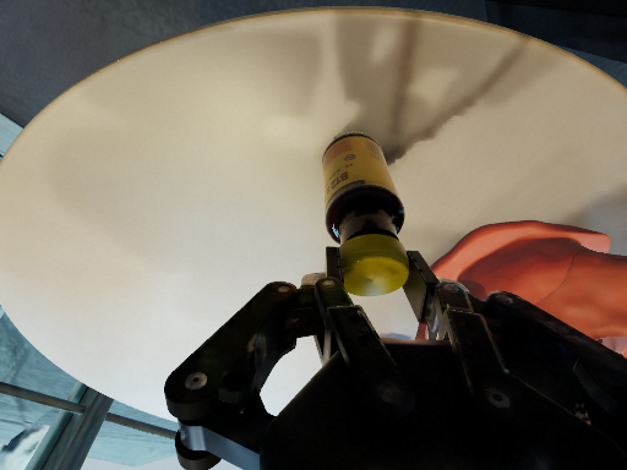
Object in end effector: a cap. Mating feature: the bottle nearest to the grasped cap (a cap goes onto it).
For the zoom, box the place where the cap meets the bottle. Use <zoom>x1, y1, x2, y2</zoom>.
<zoom>300, 180, 430, 310</zoom>
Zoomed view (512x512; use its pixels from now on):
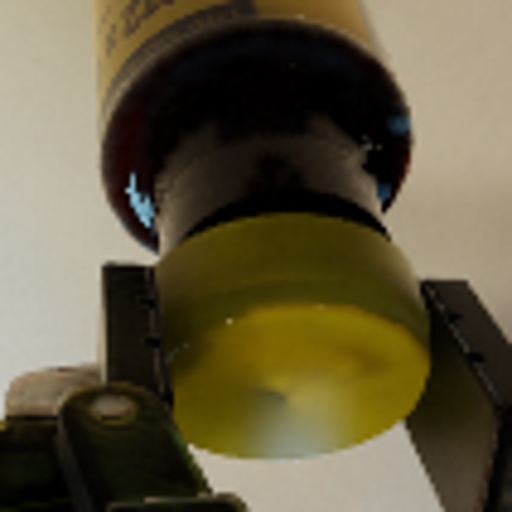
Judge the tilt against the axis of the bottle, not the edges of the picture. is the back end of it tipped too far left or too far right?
left
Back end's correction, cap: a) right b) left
a
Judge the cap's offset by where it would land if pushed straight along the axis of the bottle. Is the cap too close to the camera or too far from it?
Too far
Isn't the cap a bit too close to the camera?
No
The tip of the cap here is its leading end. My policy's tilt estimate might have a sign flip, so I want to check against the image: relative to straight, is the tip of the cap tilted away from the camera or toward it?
The tip is tilted toward the camera.
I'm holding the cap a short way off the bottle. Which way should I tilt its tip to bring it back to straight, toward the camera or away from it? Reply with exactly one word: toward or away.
away
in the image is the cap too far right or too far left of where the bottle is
too far left
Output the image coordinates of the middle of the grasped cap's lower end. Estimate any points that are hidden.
[274, 306]
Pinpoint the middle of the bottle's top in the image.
[279, 277]
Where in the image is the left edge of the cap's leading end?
[136, 325]
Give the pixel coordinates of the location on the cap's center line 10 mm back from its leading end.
[282, 364]
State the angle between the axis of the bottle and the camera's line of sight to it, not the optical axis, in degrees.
46 degrees
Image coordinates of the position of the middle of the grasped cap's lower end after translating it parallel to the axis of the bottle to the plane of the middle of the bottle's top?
[271, 293]
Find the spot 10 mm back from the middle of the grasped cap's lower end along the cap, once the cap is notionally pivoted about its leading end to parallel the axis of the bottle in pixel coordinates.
[283, 359]
